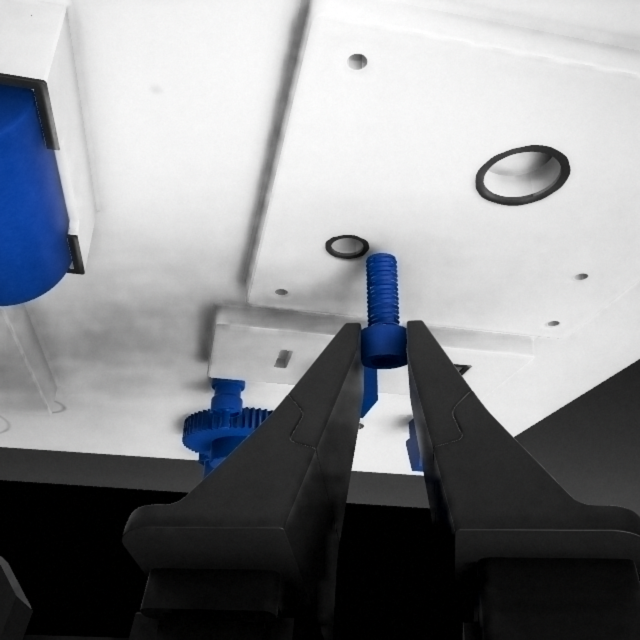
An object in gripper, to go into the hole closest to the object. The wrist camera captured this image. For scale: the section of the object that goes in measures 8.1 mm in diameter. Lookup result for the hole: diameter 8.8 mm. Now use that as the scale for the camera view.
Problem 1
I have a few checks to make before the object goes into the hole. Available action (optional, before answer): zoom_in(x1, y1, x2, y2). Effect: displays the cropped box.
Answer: zoom_in(310, 200, 490, 380)
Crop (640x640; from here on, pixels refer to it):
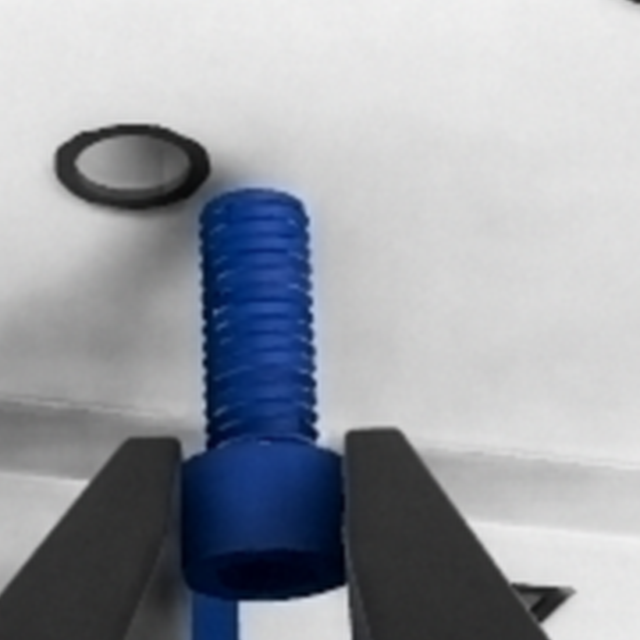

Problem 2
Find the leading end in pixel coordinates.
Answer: [253, 213]

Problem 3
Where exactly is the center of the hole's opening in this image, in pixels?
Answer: [132, 167]

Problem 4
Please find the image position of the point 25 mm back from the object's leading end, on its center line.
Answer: [265, 532]

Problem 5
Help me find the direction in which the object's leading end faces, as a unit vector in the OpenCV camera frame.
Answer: [0.00, -0.93, 0.36]

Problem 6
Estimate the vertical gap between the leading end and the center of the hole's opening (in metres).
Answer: 0.0048 m

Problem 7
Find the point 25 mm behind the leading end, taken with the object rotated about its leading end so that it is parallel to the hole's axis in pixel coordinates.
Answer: [263, 519]

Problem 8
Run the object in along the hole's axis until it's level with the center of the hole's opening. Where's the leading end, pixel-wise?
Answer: [252, 158]

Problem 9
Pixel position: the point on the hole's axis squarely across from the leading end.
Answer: [132, 221]

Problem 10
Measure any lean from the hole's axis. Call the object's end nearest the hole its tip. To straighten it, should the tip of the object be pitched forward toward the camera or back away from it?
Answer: The tip should be pitched back away from the camera.

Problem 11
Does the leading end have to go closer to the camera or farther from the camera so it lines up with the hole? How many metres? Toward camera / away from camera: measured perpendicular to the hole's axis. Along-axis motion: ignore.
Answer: Farther, 0.0008 m

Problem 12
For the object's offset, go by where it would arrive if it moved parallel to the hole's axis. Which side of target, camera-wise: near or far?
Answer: Near.
